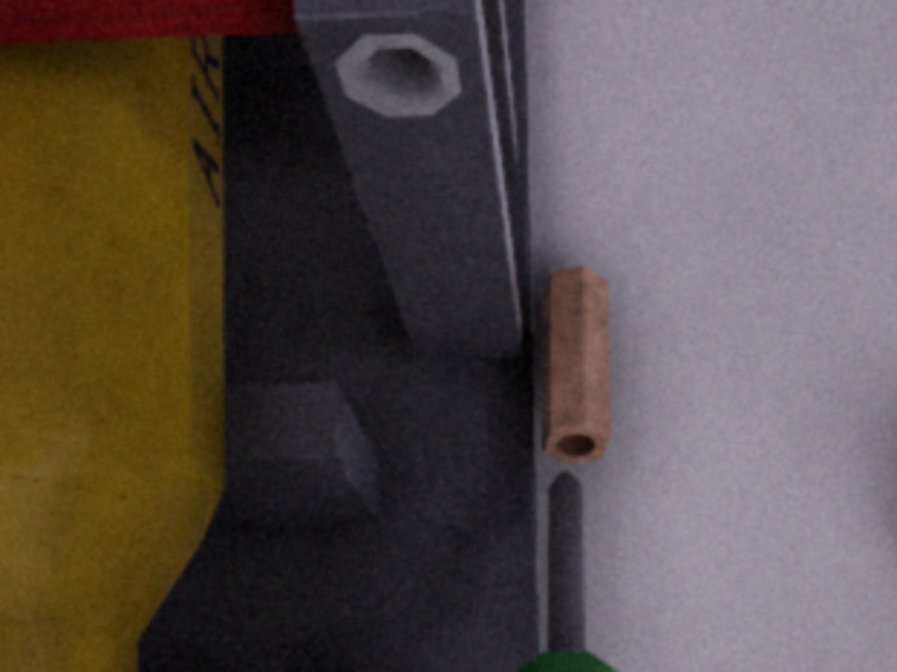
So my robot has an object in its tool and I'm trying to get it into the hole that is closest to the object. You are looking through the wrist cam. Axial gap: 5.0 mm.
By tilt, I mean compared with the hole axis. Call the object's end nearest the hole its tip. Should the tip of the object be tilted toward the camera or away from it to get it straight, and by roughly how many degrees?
Toward the camera, 21°

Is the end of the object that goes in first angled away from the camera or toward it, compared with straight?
away

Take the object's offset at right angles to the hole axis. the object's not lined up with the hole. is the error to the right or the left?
to the left

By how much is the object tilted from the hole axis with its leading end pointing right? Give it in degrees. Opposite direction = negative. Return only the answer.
0

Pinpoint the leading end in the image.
[565, 476]

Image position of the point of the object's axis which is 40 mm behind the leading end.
[566, 638]

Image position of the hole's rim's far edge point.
[575, 456]

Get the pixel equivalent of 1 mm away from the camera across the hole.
3.2

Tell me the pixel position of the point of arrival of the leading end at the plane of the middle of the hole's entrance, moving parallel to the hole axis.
[565, 451]
